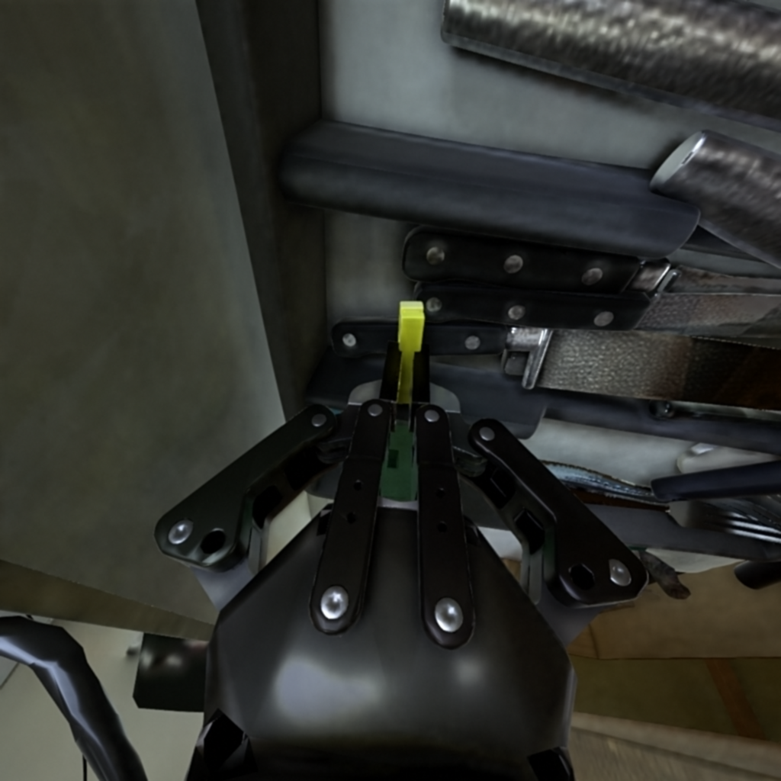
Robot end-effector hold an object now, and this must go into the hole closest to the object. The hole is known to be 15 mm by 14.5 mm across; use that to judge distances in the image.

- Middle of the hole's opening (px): (389, 458)
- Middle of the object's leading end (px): (404, 397)
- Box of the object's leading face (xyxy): [395, 389, 414, 404]
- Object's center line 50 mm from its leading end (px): (411, 322)
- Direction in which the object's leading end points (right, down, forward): [-0.02, 0.65, 0.76]
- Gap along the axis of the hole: 67.4 mm
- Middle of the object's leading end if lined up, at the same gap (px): (404, 396)
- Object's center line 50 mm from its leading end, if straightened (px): (424, 320)
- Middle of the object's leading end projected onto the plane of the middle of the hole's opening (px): (389, 458)

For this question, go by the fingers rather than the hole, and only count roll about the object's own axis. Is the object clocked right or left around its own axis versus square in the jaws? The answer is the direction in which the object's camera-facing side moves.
Right

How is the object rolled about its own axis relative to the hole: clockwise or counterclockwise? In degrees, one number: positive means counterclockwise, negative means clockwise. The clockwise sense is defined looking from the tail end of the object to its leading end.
4

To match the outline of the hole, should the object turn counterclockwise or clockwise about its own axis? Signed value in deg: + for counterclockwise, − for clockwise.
-4

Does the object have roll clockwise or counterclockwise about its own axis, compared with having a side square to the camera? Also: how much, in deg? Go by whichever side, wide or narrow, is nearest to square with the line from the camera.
Counterclockwise, 8 degrees

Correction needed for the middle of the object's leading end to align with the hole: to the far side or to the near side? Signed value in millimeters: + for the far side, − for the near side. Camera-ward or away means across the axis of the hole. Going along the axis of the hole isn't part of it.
0.3

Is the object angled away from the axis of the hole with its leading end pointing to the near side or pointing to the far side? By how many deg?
Far side, 4 degrees

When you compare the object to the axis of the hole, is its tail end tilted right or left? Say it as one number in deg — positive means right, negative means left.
-6

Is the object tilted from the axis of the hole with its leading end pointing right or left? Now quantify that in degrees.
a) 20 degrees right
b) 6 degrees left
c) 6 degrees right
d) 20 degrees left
c
